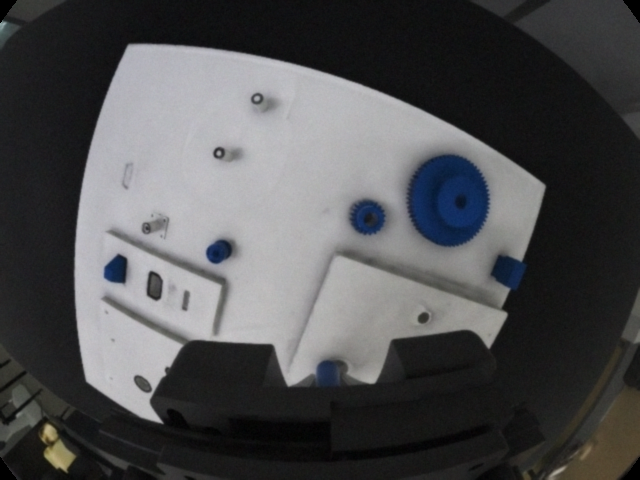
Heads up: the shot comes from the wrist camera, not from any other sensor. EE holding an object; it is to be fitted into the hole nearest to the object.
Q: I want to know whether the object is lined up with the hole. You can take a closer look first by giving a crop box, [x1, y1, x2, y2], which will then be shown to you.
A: [280, 320, 380, 420]
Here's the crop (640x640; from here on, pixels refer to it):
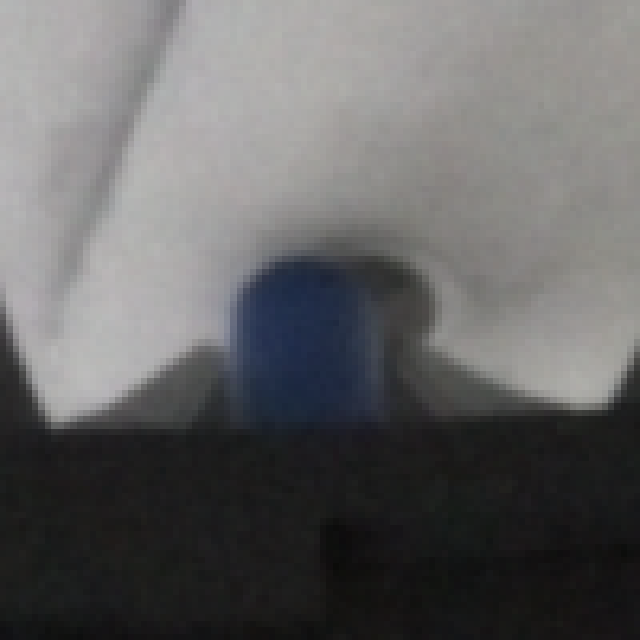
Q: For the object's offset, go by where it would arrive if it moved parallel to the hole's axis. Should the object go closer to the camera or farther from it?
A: Farther
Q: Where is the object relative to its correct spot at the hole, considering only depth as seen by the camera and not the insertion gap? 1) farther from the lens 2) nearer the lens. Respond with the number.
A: 2
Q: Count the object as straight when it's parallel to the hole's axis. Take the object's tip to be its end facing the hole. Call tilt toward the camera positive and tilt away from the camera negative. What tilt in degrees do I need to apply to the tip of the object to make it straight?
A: +14°
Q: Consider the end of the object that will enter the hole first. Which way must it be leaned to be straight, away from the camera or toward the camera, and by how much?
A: Toward the camera, 14°
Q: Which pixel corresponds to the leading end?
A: [303, 319]
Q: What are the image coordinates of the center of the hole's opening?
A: [361, 315]
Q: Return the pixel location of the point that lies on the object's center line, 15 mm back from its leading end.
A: [305, 377]
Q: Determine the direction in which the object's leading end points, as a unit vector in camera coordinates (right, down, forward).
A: [0.01, 0.06, 1.00]
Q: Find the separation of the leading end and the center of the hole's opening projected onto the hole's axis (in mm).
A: 4
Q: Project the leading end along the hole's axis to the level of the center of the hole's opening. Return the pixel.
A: [302, 298]
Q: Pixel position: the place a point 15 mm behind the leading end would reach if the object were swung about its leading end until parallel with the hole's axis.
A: [304, 404]
